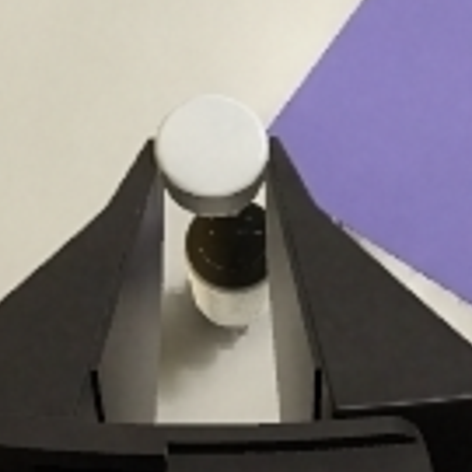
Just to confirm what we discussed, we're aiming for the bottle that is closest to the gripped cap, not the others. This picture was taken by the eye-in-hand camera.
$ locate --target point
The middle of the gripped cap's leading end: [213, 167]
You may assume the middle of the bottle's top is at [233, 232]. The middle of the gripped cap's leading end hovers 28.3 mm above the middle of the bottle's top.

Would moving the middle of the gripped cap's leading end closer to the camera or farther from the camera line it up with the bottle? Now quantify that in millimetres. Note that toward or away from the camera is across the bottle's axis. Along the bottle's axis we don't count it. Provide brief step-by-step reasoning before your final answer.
Bottom at [213, 167], bottle at [233, 232]
Gap along the axis ≈ 28.3 mm
Pushed straight on, it lands at [216, 208]
Its miss has a component of 24.9 px farther from the camera
Scale that way ≈ 4.1 px/mm
Offset = 24.9 / 4.1 = 6.1 mm
Answer: closer, 6.1 mm

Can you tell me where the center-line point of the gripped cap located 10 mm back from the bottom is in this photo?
[211, 150]

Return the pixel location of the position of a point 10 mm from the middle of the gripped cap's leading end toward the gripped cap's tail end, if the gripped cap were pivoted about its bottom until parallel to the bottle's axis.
[211, 150]
